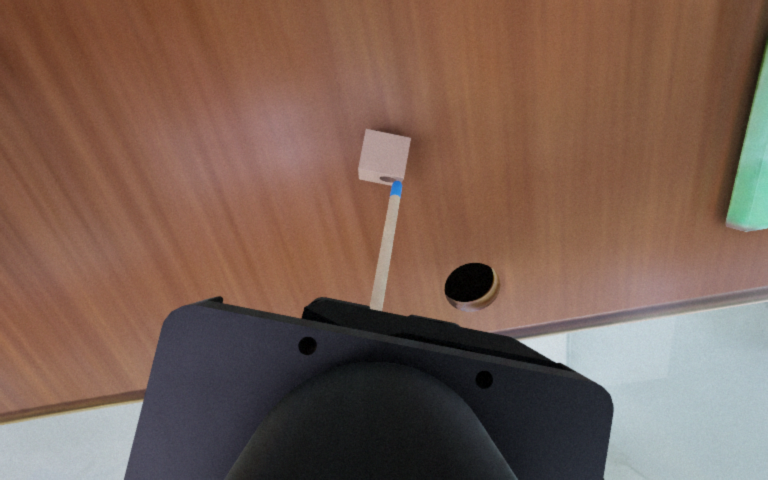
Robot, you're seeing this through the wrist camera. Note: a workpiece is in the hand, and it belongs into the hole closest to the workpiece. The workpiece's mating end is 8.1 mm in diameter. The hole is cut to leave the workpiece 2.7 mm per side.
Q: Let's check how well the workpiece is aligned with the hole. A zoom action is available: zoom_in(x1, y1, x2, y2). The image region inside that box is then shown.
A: zoom_in(370, 140, 470, 240)
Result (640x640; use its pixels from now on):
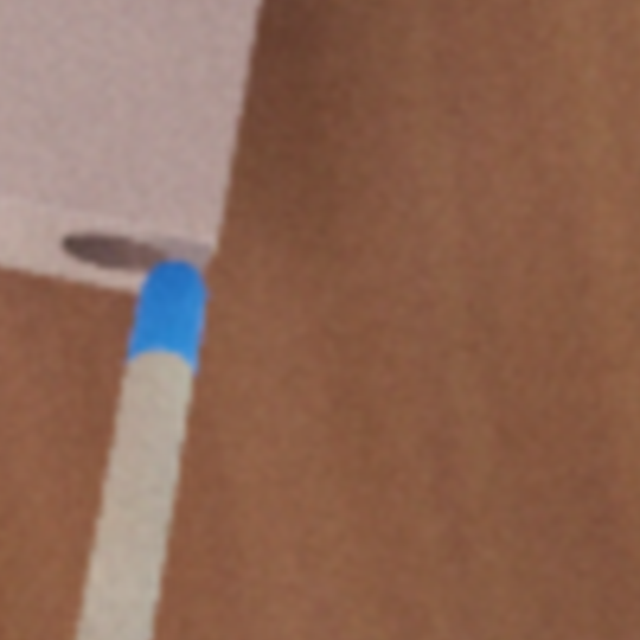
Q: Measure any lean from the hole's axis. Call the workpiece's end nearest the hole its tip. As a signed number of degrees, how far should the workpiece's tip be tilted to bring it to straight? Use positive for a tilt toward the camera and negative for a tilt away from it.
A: +24.3°
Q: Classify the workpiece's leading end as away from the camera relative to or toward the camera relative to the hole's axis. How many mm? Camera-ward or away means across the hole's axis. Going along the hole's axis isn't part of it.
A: Unclear from this view: somewhere between 7.0 mm toward and 4.0 mm away. A closer look or another angle would help.
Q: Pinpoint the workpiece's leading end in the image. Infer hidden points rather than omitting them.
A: (176, 277)
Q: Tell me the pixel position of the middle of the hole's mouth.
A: (115, 253)
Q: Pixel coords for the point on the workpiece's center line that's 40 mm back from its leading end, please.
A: (128, 553)
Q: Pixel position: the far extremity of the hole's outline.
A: (113, 270)
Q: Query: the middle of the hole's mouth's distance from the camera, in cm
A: 22.5 cm
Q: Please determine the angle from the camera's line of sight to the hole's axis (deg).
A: 72.5 deg
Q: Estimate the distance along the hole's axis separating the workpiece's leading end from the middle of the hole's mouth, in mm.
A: 1.5 mm
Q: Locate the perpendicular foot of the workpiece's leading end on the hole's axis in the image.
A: (113, 265)
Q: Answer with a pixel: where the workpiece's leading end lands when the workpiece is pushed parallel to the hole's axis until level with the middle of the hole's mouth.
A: (178, 265)
